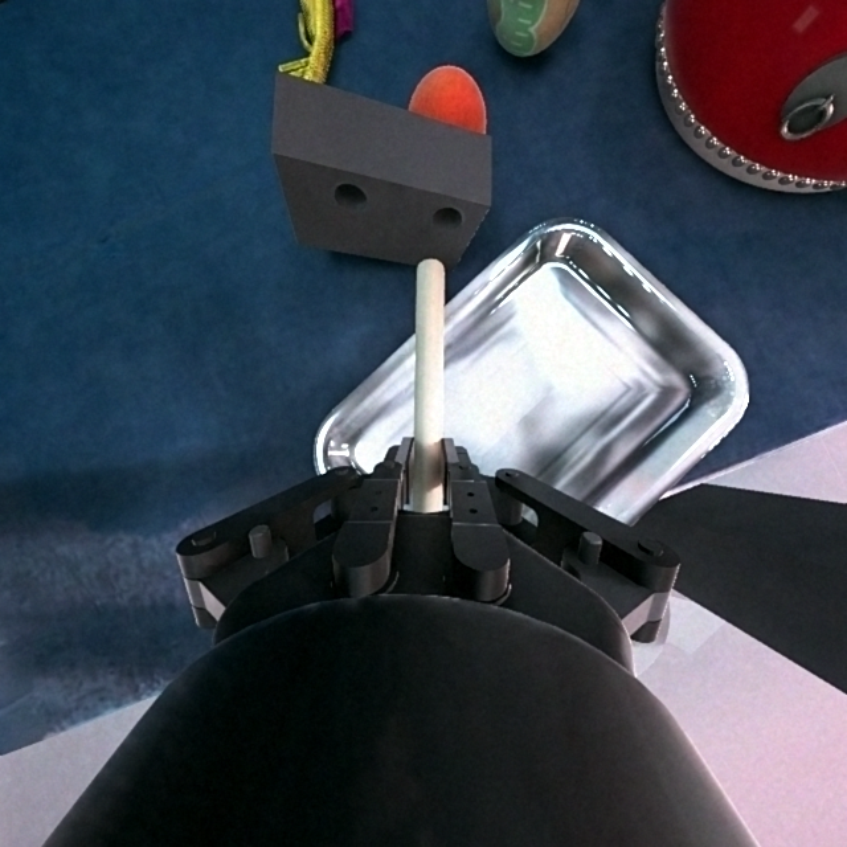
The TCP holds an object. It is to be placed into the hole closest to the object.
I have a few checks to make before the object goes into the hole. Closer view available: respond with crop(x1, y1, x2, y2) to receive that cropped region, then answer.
crop(320, 140, 530, 350)
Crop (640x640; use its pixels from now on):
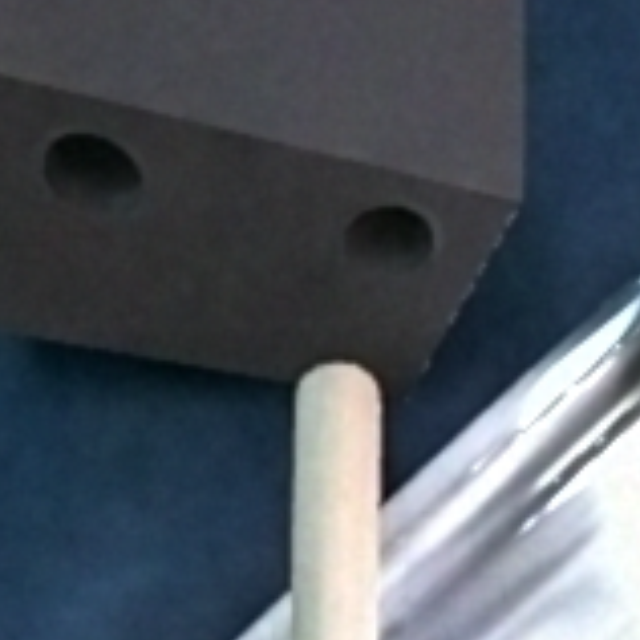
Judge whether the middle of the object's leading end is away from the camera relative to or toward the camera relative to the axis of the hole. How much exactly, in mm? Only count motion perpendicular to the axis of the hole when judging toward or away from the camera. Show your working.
Leading end at [337, 382], hole at [387, 243]
Gap along the axis ≈ 23.0 mm
Pushed straight in, it lands at [339, 273]
Its miss has a component of 29.1 px away from the camera
Scale that way ≈ 3.96 px/mm
Offset = 29.1 / 3.96 = 7.3 mm
So: 7.3 mm away
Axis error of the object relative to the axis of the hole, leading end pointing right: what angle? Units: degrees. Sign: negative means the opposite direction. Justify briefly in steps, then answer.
Leading end at [337, 382]
50 mm back along its center line: [334, 625]
If it were straight, that would be at [333, 627]
The difference has a component of 1.1 px right
At about 5.15 px/mm, that's 1.1 / 5.15 = 0.2 mm
Its back end leans asin(0.2 / 50) = 0° that way
So: 0
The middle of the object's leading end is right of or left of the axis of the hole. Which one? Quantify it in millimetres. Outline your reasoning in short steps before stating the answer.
Leading end at [337, 382], hole at [387, 243]
Gap along the axis ≈ 23.0 mm
Pushed straight in, it lands at [339, 273]
Its miss has a component of 47.5 px left
Scale that way ≈ 5.09 px/mm
Offset = 47.5 / 5.09 = 9.3 mm
So: 9.3 mm left
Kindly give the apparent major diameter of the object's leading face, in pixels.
74
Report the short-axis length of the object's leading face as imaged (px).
49
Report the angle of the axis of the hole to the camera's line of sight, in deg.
50
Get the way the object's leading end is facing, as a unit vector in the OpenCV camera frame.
[0.02, -0.99, 0.10]
